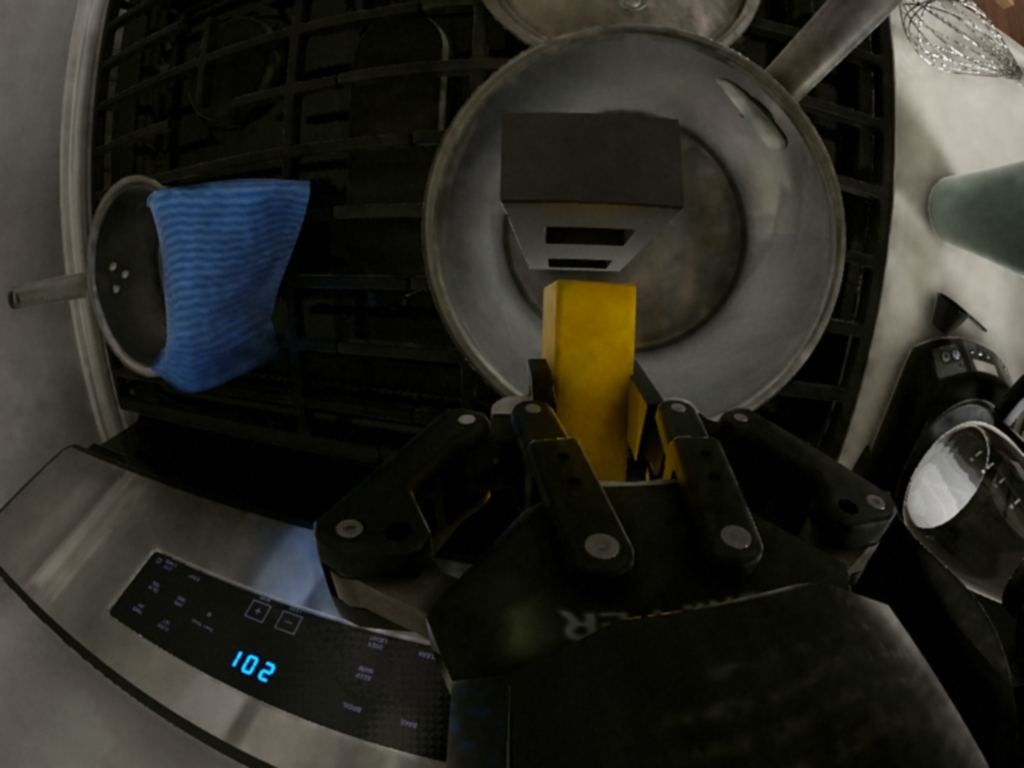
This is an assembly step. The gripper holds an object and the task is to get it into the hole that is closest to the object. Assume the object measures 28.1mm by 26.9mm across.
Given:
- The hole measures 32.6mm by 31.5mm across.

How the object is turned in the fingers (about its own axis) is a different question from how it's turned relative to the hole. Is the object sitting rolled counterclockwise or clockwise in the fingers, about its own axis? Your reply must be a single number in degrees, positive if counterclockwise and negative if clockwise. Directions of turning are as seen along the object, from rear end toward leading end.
-4
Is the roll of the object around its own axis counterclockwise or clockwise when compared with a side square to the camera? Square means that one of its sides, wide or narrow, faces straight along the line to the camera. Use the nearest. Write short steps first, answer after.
Across its leading end, its midline runs from [549, 283] to [623, 288]
Square to the camera, that would run from [549, 284] to [626, 287]
So it's rolled about 15° clockwise
Final answer: clockwise
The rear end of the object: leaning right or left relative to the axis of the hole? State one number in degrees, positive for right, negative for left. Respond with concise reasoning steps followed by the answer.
Leading end at [587, 285]
50 mm back along its center line: [582, 422]
If it were straight, that would be at [583, 422]
The difference has a component of 1.3 px left
At about 2.7 px/mm, that's 1.3 / 2.7 = 0.5 mm
Its rear end leans asin(0.5 / 50) = 1° that way, so its leading end points right
Final answer: -1
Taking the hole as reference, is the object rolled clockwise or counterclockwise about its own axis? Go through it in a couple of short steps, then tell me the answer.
Across its leading end, its midline runs from [549, 283] to [623, 288]
Matched to the hole, that would run from [548, 284] to [625, 287]
So it's rolled about 11° clockwise
Final answer: clockwise
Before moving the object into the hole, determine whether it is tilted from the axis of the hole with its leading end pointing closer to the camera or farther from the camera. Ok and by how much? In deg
farther, 1 deg
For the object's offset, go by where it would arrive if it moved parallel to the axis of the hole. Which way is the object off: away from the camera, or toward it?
toward
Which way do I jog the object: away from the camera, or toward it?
away
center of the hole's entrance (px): [587, 236]
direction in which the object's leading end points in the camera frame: [0.03, -0.99, -0.10]
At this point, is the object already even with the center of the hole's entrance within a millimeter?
no
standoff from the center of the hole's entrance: 19.8 mm
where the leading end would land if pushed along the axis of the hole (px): [587, 232]
